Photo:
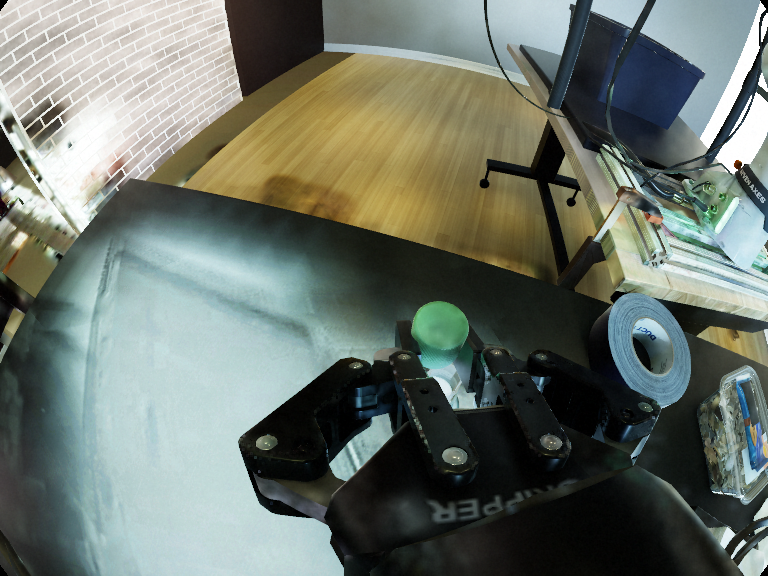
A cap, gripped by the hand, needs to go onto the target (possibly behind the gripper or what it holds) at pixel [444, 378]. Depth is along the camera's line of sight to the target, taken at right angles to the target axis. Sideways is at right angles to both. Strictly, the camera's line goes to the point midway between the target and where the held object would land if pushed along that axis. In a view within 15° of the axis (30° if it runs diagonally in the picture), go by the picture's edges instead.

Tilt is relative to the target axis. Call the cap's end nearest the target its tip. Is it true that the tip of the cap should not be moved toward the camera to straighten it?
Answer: Yes

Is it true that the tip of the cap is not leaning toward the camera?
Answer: No

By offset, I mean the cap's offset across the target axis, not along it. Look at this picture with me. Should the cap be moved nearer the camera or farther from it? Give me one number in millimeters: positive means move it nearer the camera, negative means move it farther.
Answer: +5 mm

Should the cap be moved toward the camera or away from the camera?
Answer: toward the camera

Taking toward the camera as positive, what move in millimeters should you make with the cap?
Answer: 5 mm

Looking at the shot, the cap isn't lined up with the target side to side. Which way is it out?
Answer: Left
